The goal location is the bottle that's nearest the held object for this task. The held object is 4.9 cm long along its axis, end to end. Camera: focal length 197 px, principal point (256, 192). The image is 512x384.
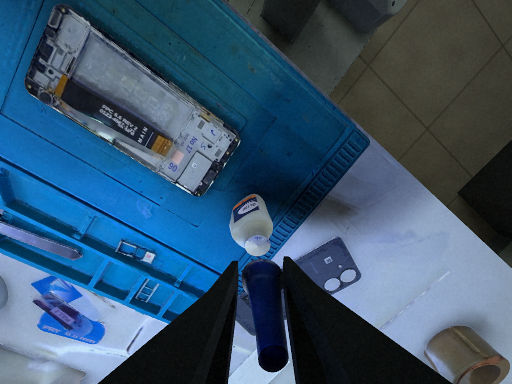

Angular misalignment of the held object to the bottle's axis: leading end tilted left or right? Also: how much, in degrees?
right, 0.2 deg

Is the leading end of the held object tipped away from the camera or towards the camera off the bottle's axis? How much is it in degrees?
away, 9.6 deg

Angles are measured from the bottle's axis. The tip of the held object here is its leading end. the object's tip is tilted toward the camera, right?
no

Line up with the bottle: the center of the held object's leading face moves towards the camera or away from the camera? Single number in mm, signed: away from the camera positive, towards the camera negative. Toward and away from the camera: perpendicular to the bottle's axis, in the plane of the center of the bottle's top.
-0.1
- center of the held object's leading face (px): (261, 275)
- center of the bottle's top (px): (257, 246)
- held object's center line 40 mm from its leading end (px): (271, 340)
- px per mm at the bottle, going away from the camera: 1.2
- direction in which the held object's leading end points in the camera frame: [-0.05, -0.14, 0.99]
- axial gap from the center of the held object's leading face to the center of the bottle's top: 28.9 mm
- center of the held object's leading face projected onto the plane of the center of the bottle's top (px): (257, 246)
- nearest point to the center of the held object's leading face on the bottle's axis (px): (262, 275)
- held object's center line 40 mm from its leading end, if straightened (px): (274, 354)
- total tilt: 9.6 deg
